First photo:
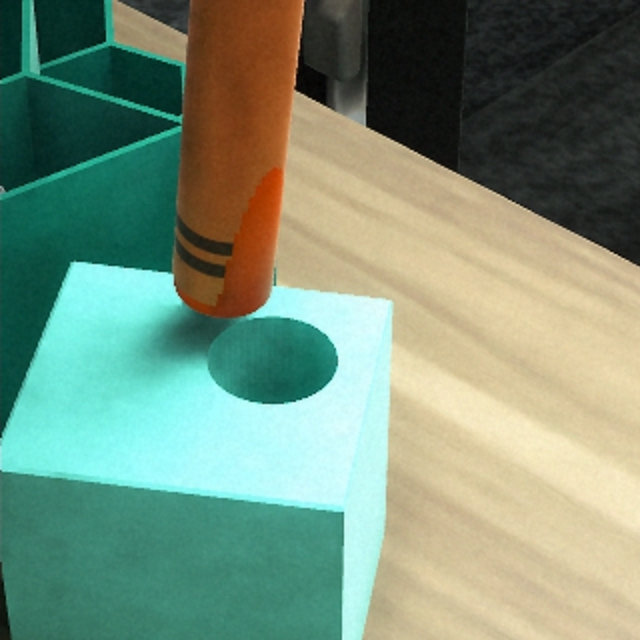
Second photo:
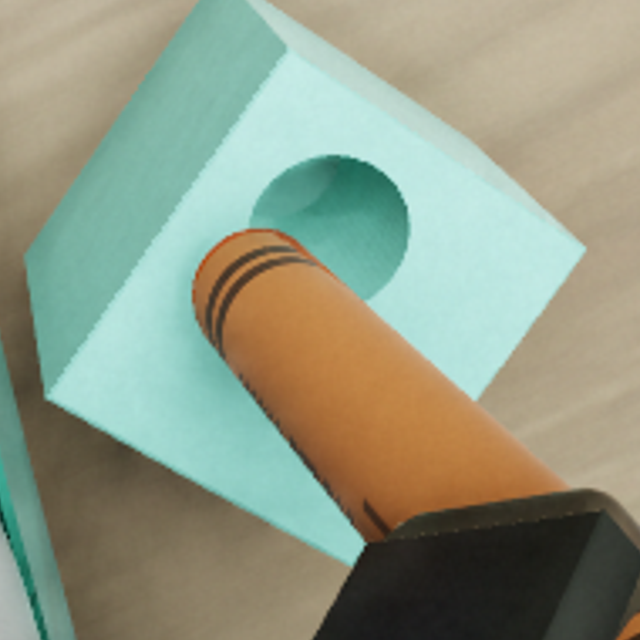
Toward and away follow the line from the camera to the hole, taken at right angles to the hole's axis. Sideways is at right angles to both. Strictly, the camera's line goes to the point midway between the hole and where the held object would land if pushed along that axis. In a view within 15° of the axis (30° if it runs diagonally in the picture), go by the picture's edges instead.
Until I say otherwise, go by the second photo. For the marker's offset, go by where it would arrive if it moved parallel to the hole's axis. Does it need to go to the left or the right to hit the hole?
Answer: right
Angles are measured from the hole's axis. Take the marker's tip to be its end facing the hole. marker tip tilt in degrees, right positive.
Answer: -6
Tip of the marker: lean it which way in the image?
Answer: Right
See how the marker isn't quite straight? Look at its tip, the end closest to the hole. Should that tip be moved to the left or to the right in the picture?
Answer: Right
